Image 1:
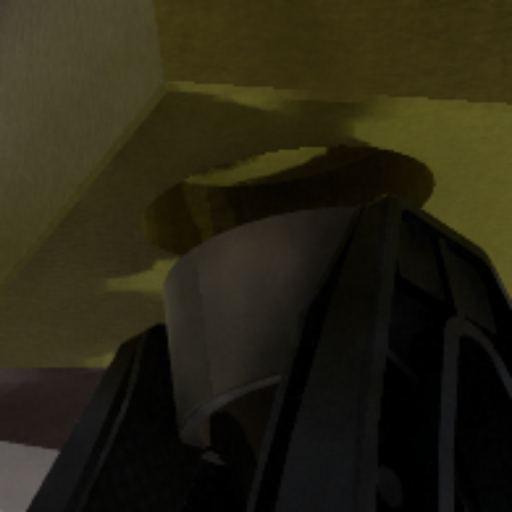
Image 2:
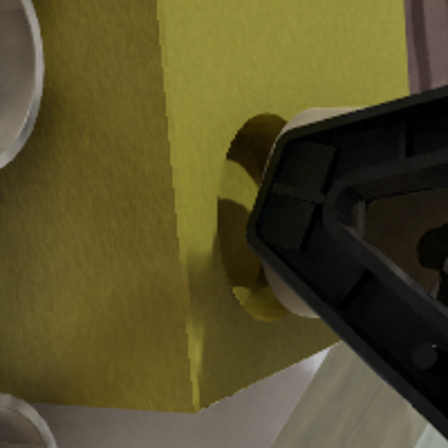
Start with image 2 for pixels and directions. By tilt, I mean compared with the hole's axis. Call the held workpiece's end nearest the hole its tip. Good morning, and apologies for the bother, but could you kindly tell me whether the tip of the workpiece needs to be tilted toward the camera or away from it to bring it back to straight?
Toward

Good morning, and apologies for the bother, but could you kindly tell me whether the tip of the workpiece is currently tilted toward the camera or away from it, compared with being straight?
Away

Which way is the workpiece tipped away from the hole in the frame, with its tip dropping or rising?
rising

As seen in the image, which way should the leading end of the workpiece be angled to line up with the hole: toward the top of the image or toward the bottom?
bottom

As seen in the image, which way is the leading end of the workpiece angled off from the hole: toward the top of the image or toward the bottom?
top

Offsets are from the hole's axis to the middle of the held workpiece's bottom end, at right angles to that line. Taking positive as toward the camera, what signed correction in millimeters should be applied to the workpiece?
-0.9 mm
